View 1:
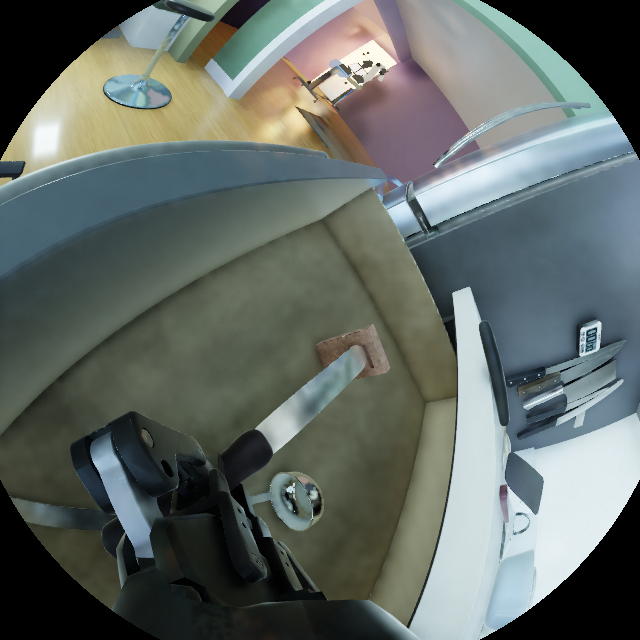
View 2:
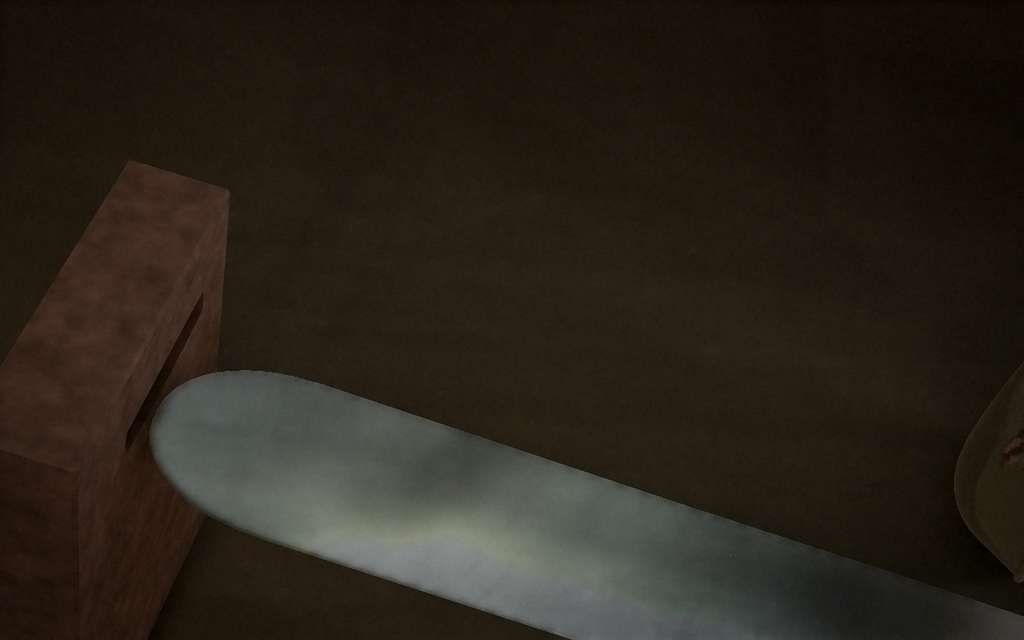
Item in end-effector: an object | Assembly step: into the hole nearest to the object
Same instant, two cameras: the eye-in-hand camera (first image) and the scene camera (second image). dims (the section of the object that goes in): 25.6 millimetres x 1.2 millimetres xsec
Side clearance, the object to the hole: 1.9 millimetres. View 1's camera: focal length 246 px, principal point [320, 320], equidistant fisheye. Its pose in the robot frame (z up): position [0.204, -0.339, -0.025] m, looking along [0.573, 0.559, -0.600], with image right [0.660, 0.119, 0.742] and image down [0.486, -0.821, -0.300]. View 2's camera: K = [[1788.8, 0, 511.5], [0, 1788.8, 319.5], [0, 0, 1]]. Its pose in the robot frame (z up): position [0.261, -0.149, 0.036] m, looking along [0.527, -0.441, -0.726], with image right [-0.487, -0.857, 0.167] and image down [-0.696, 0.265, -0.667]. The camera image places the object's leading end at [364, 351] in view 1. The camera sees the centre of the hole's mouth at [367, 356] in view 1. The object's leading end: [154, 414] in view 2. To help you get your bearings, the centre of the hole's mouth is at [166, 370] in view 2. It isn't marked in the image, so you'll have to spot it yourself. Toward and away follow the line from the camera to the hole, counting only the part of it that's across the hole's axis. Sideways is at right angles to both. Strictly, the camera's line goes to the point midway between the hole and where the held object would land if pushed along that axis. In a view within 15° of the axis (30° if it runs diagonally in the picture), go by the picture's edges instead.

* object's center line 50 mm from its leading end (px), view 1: [340, 373]
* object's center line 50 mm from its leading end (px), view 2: [498, 527]
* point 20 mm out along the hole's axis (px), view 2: [301, 412]
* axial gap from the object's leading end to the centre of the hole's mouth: 1 mm
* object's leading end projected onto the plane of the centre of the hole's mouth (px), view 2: [147, 411]
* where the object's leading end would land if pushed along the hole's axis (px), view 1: [364, 351]
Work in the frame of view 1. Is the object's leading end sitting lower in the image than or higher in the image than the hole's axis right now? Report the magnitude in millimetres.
higher, 7 mm
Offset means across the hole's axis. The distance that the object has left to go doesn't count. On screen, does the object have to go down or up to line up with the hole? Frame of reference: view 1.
Down
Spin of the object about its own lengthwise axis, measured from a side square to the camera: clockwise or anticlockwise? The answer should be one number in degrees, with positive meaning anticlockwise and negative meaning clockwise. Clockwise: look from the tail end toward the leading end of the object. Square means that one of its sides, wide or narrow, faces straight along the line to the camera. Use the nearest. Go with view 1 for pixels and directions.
-24.2
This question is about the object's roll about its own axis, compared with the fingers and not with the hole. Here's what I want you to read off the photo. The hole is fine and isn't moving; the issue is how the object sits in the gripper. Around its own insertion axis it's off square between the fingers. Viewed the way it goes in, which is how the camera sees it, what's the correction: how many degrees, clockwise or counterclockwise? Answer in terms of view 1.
2.5 degrees counterclockwise
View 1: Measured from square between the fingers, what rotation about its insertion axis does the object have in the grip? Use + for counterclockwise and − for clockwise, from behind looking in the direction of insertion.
-2.5°
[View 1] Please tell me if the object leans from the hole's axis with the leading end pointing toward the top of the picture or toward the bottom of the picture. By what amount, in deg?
up, 0.2°
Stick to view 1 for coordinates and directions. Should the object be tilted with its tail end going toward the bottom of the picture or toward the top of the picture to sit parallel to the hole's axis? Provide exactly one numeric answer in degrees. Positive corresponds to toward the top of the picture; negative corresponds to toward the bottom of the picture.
0.2
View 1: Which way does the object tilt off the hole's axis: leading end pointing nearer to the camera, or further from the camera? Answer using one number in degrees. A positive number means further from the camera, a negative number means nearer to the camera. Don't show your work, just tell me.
-5.9
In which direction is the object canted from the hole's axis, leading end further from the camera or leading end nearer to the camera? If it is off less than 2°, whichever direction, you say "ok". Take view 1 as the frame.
nearer
